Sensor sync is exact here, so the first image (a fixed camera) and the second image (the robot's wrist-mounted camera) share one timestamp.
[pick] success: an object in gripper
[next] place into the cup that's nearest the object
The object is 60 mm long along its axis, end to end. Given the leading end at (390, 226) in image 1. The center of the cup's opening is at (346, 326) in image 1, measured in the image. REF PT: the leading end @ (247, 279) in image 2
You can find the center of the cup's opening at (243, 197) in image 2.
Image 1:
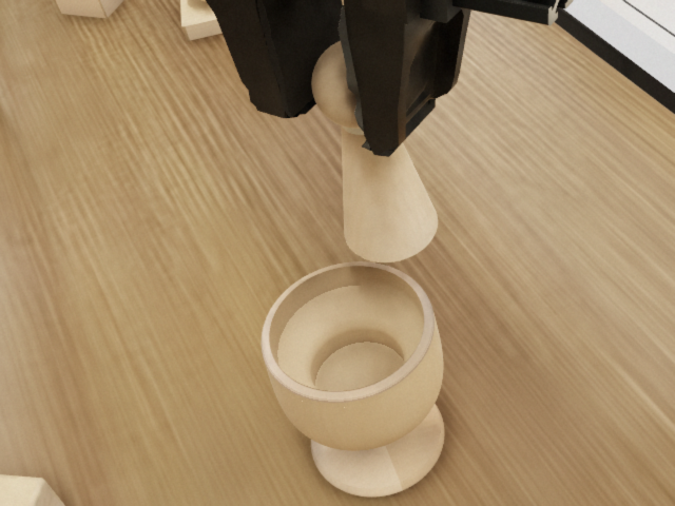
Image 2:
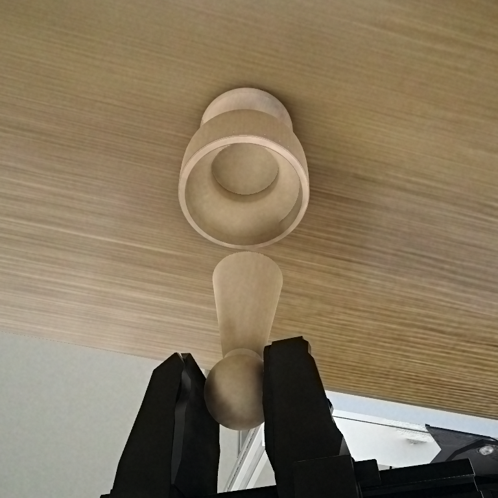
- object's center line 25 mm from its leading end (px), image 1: (374, 159)
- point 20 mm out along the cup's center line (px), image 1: (331, 278)
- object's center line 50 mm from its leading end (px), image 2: (240, 392)
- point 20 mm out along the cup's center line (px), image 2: (242, 228)
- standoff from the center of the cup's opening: 19.9 mm
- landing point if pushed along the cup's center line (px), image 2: (248, 246)
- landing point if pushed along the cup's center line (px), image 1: (401, 275)
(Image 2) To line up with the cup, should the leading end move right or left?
left
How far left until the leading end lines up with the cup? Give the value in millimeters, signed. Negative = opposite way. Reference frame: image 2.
2.1
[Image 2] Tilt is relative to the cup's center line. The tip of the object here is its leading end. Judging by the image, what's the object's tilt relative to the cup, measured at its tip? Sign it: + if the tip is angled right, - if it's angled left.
2°
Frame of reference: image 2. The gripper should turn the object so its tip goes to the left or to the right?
So the tip goes to the left.
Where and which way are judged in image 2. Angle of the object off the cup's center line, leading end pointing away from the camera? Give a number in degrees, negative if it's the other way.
2
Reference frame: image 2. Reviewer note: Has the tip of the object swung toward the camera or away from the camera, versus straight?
The tip has swung 2° away from the camera.
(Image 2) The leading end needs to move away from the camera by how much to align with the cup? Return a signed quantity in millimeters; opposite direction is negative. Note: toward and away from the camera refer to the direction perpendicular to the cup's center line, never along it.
-22.1
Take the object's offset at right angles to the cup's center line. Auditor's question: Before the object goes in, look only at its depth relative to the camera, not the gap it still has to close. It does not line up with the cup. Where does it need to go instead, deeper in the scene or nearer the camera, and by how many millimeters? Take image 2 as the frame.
Nearer the camera, 22.1 mm
